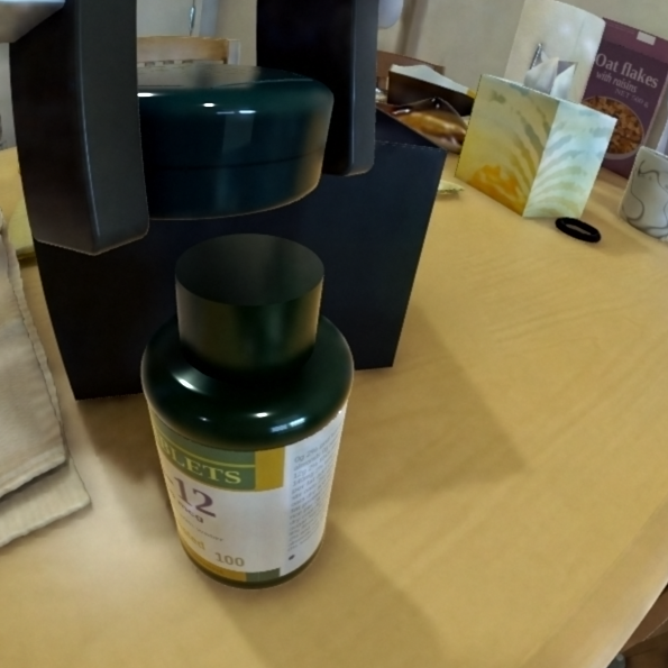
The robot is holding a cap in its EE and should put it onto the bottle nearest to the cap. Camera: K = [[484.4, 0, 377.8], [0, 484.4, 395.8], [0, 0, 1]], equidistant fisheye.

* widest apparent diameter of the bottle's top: 148 px
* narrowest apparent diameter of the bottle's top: 72 px
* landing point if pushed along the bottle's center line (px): [196, 300]
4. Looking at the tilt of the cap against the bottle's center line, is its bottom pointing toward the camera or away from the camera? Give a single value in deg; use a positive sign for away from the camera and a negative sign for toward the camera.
0
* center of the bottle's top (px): [249, 264]
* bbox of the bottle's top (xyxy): [175, 233, 323, 306]
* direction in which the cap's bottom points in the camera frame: [-0.19, 0.72, 0.67]
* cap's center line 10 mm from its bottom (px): [197, 111]
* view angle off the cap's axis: 72°
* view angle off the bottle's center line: 62°
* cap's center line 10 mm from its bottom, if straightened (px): [196, 111]
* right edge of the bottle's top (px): [323, 265]
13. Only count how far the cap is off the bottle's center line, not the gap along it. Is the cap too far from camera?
No
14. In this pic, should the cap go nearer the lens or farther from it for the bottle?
Farther
